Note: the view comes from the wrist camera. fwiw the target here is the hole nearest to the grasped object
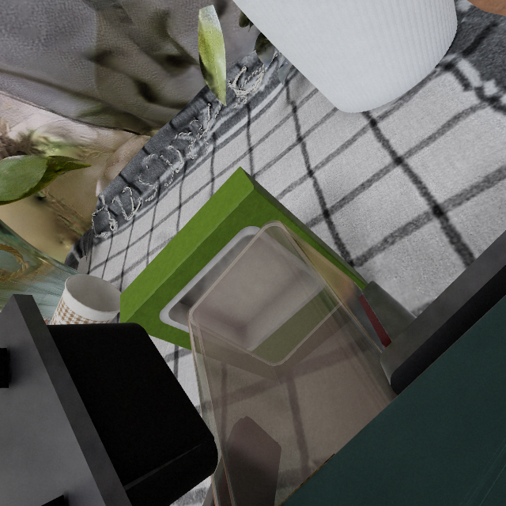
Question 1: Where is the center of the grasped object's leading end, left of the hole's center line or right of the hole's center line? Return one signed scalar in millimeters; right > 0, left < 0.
+11.1
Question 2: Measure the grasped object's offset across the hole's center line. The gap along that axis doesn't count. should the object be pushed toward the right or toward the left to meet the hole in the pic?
toward the left
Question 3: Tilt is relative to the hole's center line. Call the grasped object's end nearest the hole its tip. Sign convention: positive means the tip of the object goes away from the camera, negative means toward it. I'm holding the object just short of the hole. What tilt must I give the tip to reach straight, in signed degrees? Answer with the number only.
-11
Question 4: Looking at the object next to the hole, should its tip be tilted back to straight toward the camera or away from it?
Its tip should be tilted back toward the camera.
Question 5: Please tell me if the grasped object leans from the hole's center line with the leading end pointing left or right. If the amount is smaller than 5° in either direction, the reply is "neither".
neither
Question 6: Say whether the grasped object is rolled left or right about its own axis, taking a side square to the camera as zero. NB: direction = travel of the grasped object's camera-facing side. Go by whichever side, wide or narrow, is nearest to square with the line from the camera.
Left
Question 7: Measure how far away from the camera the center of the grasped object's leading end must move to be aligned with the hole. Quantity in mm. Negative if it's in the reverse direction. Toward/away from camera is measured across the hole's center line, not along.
+11.0
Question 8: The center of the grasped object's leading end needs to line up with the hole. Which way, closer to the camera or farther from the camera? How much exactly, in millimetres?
Farther, 11.0 mm
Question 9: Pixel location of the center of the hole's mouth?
(248, 299)
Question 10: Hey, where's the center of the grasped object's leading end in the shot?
(274, 301)
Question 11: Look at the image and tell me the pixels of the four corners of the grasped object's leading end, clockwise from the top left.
(272, 213), (359, 285), (276, 369), (180, 318)
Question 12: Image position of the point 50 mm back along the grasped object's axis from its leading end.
(319, 390)
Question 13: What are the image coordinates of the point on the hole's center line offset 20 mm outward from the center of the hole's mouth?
(260, 329)
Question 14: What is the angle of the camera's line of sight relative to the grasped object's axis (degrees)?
38°
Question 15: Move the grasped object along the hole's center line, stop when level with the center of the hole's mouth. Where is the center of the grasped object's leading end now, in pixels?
(261, 275)
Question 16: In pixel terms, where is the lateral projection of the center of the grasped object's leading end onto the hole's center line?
(259, 325)
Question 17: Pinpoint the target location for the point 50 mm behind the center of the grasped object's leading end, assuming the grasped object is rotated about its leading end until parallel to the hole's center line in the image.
(327, 404)
